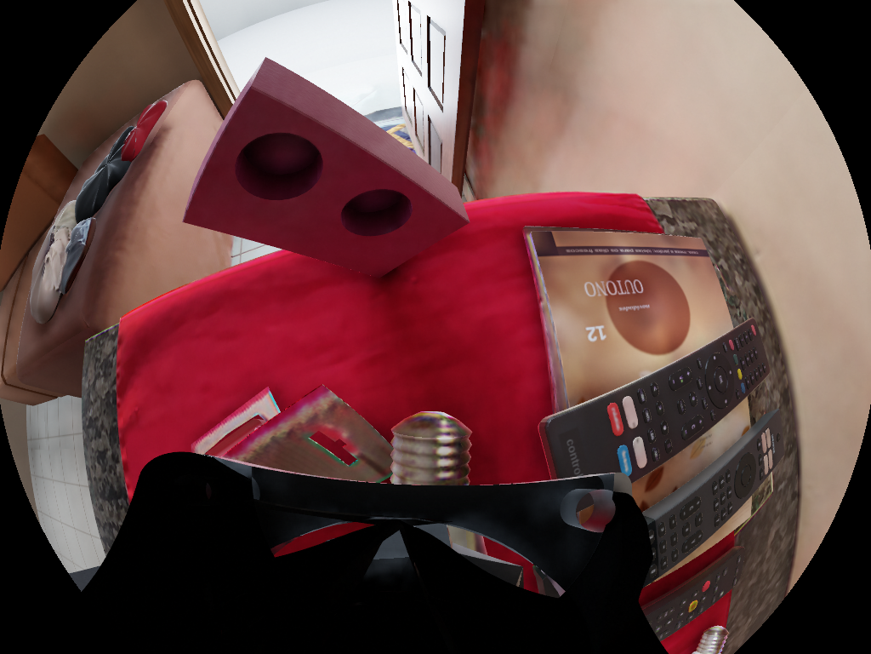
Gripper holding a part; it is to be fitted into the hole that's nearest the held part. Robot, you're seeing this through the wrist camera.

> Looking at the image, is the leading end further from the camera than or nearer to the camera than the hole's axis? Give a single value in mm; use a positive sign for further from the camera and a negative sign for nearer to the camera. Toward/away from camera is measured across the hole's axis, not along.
0.1

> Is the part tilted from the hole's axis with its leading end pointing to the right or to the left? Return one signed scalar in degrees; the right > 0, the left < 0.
15

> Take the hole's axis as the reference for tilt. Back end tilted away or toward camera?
away

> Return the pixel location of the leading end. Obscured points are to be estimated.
(432, 412)

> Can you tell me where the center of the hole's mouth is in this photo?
(376, 214)

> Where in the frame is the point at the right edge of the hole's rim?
(412, 207)

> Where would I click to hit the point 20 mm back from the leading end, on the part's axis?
(430, 471)

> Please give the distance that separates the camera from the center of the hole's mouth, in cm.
13.0 cm

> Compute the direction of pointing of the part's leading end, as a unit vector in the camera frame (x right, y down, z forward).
[0.03, -0.98, 0.18]

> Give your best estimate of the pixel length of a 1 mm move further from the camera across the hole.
1.5

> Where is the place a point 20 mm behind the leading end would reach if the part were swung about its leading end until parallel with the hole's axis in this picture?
(446, 471)

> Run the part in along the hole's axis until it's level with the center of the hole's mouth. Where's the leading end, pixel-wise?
(388, 212)
